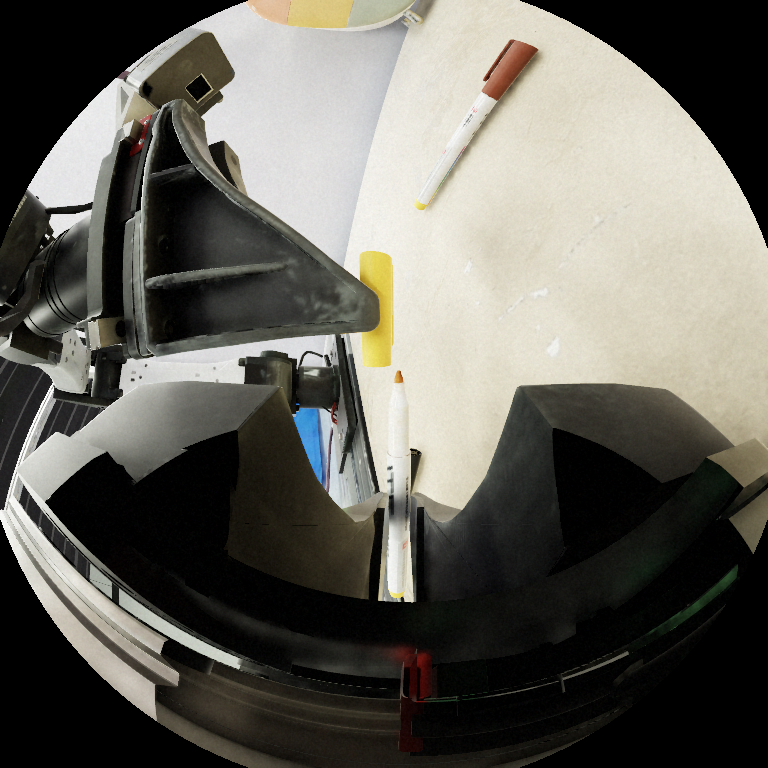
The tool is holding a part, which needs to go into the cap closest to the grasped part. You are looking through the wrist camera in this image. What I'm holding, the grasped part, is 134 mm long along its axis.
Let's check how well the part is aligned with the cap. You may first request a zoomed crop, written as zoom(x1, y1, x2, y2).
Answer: zoom(340, 330, 470, 460)
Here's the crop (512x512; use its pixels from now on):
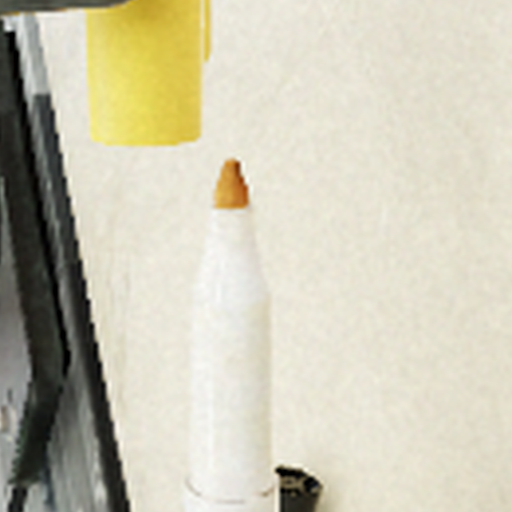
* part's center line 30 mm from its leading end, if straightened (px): [231, 446]
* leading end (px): [231, 158]
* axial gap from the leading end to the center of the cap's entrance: 1.8 mm
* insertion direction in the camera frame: [-0.01, -0.97, -0.25]
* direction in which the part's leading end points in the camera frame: [-0.02, -0.97, -0.24]
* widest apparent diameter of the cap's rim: 97 px
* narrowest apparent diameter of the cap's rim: 18 px
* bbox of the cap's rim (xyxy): [97, 127, 194, 146]
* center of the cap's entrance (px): [146, 136]
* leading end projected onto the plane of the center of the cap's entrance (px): [231, 139]
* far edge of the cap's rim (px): [147, 127]
